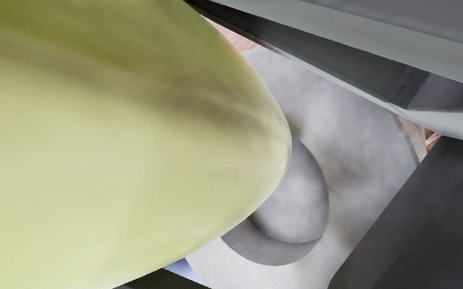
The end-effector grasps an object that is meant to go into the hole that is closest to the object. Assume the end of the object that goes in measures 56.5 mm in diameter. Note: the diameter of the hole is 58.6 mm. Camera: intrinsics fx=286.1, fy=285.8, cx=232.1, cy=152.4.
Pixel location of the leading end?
(238, 148)
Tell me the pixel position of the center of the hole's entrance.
(255, 195)
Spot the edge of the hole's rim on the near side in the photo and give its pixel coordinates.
(324, 177)
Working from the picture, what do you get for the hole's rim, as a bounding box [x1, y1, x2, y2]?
[201, 122, 328, 265]
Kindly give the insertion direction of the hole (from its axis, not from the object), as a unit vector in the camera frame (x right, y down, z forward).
[0.57, -0.11, 0.81]
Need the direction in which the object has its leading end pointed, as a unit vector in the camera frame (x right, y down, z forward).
[0.55, 0.06, 0.83]
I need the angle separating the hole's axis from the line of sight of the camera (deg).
34°
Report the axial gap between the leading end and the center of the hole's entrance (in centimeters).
0.8 cm
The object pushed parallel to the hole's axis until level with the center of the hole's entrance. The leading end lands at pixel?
(248, 146)
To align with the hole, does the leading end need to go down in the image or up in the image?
Down
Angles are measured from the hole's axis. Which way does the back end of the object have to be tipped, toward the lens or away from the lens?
Away from the lens
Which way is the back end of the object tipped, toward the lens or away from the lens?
Toward the lens
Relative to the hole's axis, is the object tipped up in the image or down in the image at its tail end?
Up
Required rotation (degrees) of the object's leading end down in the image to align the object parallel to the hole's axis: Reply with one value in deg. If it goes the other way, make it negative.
-9
